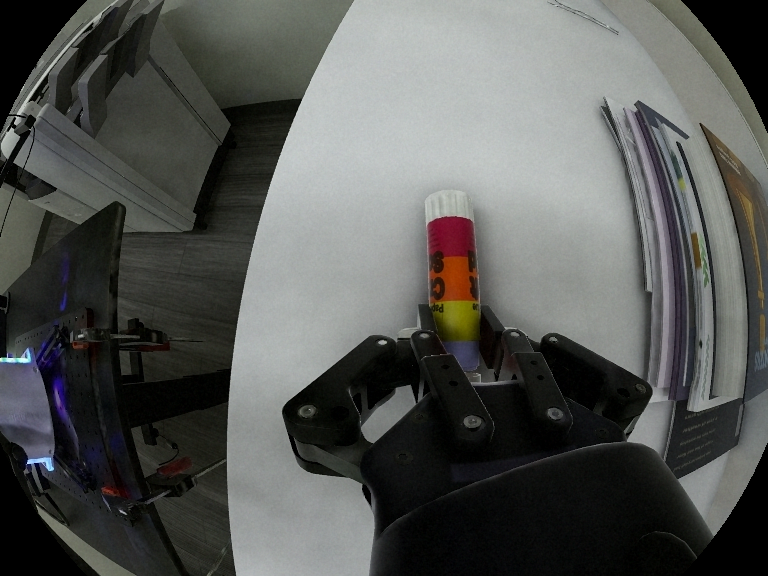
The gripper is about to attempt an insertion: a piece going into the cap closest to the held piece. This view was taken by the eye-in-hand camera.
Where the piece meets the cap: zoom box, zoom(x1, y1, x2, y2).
zoom(310, 170, 560, 420)
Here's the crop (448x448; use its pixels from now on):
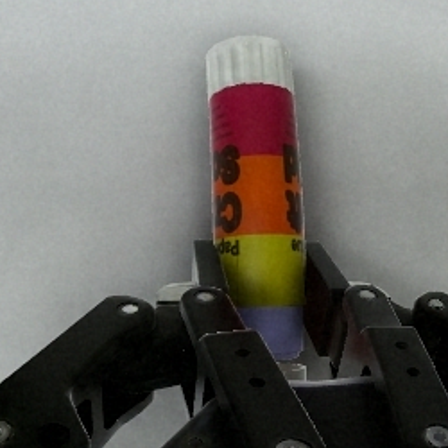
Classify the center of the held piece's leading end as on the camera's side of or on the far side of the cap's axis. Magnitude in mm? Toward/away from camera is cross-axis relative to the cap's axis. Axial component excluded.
Hard to tell from this view: probably between 19.0 mm to the camera's side and 2.0 mm to the far side. A closer look or another angle would help.
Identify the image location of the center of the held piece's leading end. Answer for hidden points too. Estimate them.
(260, 357)
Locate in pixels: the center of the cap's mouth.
(260, 367)
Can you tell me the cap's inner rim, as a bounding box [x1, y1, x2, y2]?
[217, 363, 303, 372]
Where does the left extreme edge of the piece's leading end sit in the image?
(221, 358)
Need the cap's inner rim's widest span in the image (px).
85
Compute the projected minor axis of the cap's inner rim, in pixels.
10
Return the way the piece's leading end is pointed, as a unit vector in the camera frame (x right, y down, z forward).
[-0.01, 0.98, -0.19]
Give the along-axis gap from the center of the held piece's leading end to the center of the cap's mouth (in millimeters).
3.3
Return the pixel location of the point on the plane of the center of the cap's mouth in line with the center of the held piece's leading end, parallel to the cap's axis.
(260, 368)
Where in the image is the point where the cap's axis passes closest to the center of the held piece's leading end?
(260, 357)
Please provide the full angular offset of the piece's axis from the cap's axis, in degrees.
0
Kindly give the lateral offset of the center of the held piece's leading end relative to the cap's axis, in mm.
1.5
